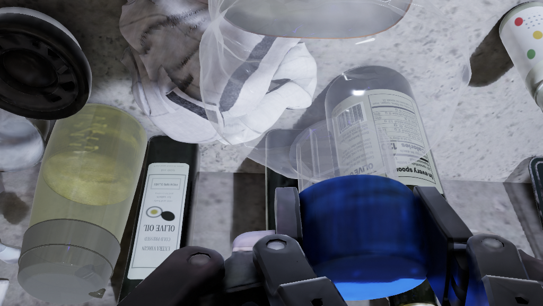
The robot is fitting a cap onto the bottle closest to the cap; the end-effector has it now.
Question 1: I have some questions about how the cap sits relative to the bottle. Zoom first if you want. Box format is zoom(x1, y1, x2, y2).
zoom(250, 106, 450, 306)
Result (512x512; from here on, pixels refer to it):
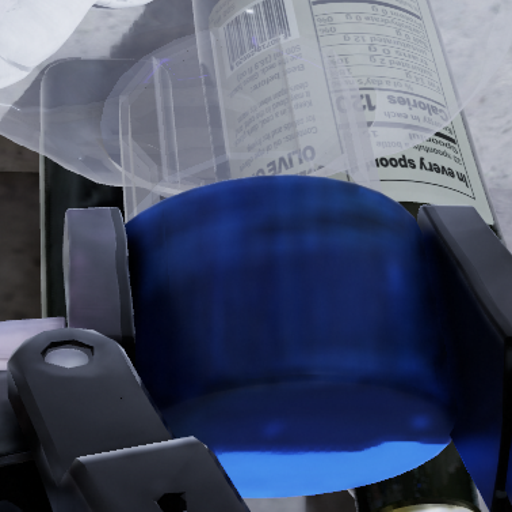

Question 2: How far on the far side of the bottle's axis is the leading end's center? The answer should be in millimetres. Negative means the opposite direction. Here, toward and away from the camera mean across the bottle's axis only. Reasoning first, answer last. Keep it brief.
Leading end at (260, 253), bottle at (253, 232)
Gap along the axis ≈ 7.4 mm
Pushed straight on, it lands at (253, 209)
Its miss has a component of 22.9 px towards the camera
Scale that way ≈ 4.27 px/mm
Offset = 22.9 / 4.27 = 5.4 mm
Final answer: -5.4

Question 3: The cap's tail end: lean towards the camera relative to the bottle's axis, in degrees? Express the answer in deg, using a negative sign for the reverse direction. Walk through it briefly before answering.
If it were straight, the cap would be seen about 56° from end-on
It's seen about 62° from end-on
Its tail end leans 62 - 56 = 6° away from the camera, so its leading end points towards the camera
Final answer: -6

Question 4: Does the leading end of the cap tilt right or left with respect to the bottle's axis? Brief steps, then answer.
Leading end at (260, 253)
20 mm back along its center line: (276, 396)
If it were straight, that would be at (280, 388)
The difference has a component of 4.5 px left
At about 8.18 px/mm, that's 4.5 / 8.18 = 0.6 mm
Its tail end leans asin(0.6 / 20) = 2° that way, so its leading end points right
Final answer: Right
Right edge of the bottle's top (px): (386, 214)
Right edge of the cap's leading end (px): (422, 236)
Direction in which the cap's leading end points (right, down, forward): [-0.01, -0.83, 0.56]
